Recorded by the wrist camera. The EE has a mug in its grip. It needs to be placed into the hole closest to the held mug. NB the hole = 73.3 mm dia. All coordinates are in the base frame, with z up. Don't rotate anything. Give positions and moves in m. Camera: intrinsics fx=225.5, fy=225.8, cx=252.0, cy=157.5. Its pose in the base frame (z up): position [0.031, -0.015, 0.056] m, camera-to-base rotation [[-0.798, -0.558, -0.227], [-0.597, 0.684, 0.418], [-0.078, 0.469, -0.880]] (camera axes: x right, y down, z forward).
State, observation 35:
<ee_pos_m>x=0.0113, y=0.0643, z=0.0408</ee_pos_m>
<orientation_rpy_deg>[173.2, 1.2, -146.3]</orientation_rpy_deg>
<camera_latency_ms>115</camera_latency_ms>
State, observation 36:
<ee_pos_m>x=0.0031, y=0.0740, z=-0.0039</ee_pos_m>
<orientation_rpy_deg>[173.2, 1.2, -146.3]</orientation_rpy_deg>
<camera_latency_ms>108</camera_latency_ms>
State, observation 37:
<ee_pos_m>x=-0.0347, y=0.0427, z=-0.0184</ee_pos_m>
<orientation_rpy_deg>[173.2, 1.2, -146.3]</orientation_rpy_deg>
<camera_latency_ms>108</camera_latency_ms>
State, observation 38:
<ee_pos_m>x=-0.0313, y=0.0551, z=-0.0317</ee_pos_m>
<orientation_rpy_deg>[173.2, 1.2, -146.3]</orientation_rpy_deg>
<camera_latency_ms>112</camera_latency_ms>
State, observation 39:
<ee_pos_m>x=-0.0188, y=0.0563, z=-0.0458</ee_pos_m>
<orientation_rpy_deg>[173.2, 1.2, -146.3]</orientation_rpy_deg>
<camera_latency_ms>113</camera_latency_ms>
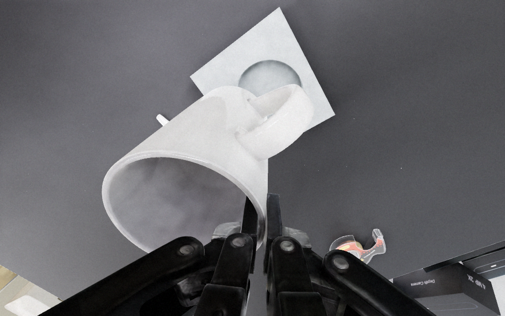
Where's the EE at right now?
x=-0.0188, y=0.0563, z=-0.0458
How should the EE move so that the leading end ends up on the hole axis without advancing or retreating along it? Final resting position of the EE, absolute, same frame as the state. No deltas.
x=-0.0369, y=0.0227, z=-0.0458
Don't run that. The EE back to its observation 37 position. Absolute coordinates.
x=-0.0347, y=0.0427, z=-0.0184
